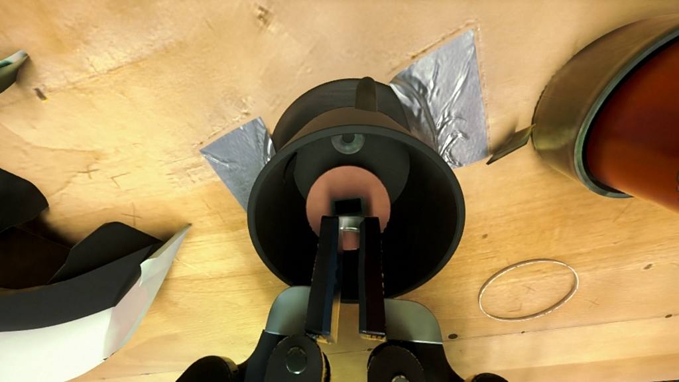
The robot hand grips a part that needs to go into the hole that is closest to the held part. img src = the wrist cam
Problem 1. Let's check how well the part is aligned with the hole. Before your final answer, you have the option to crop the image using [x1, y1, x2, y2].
[300, 180, 400, 280]
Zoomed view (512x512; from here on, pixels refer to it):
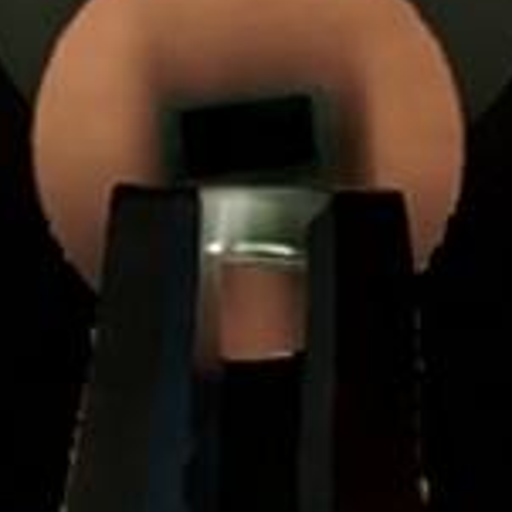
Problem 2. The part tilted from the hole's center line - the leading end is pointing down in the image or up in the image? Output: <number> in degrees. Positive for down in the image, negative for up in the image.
+12.6
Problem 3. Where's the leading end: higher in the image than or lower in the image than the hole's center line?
lower
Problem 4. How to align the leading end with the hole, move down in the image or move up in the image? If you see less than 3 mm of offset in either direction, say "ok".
up
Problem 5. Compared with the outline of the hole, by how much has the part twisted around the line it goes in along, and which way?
Clockwise, 10.5°.
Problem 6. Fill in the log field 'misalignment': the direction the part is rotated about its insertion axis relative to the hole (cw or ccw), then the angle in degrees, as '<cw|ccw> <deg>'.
cw 10.5
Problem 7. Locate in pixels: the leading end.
[276, 242]
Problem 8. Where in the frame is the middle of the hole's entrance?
[246, 143]
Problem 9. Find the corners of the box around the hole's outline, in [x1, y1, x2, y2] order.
[168, 91, 324, 194]
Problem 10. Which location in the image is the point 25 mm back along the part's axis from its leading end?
[264, 221]
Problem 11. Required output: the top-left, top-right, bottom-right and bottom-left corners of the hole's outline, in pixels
[168, 111], [312, 91], [324, 174], [180, 194]
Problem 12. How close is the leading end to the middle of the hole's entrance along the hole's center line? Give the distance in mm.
Can't tell exactly when looking along the axis: roughly 0 to 8 mm. A side view would settle it.
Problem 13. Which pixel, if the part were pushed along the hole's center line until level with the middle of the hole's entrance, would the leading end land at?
[275, 232]
